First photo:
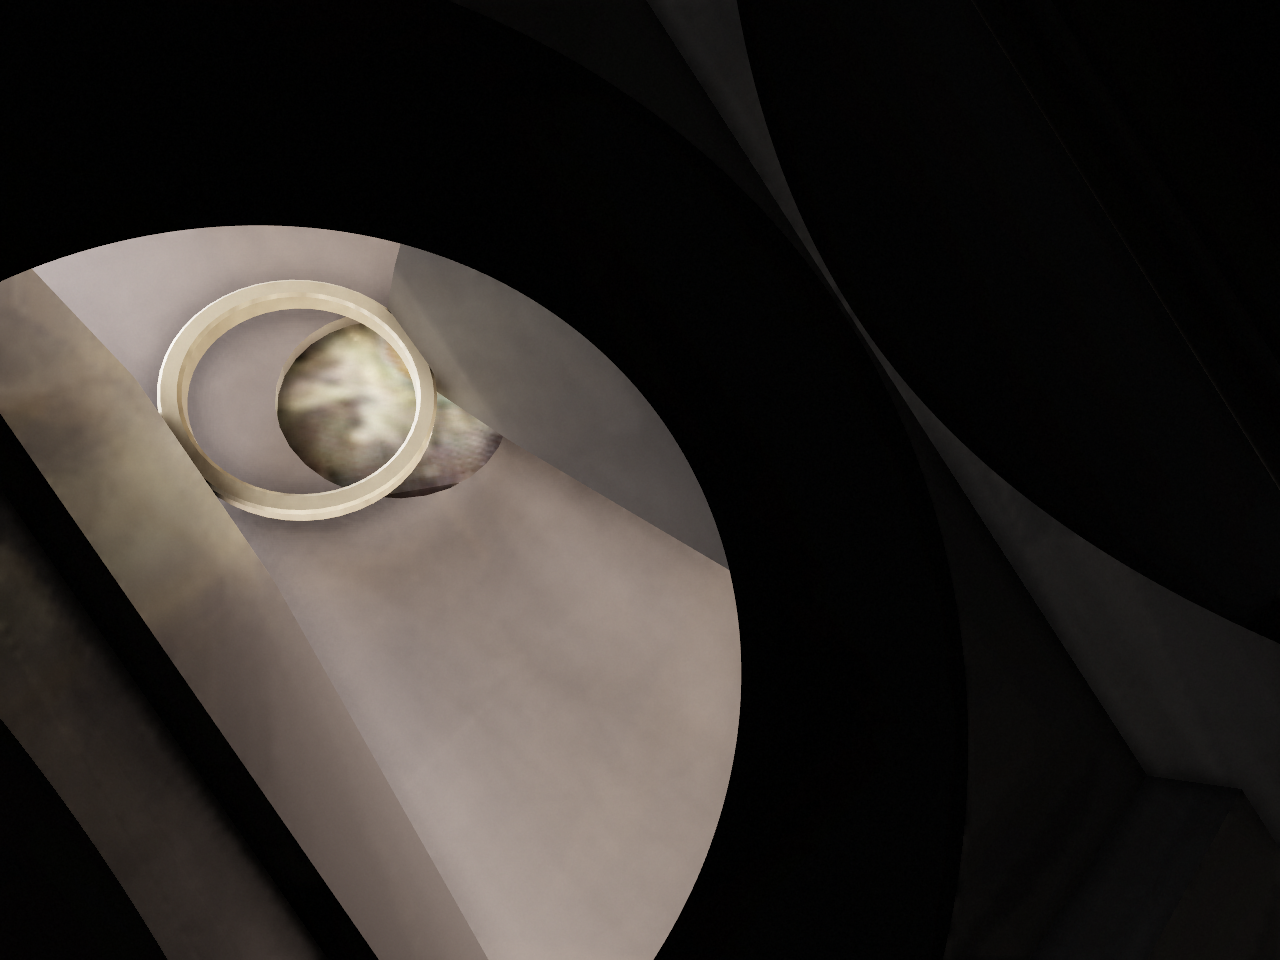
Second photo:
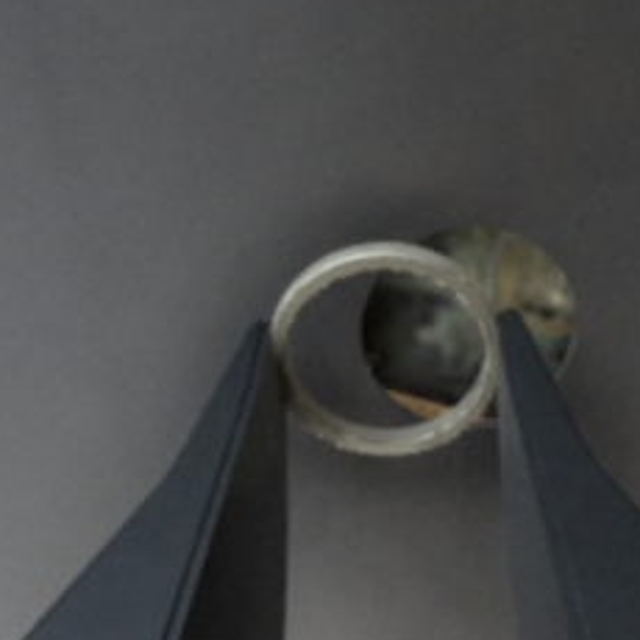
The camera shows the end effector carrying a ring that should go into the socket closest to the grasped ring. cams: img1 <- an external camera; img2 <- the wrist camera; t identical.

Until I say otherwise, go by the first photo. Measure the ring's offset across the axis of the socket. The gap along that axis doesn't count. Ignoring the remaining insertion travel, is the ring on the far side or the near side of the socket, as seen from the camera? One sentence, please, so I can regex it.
It is on the near side.
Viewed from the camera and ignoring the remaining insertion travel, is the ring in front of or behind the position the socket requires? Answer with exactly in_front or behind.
in_front
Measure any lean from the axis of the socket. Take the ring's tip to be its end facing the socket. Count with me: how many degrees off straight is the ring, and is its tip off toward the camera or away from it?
9 degrees, away from the camera.
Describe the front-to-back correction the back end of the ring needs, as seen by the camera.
Leaning away from the camera
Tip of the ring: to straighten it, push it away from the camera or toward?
Toward
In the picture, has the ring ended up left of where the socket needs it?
Yes
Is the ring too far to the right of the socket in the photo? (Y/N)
N
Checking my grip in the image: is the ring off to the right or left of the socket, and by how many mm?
Left, 10.9 mm
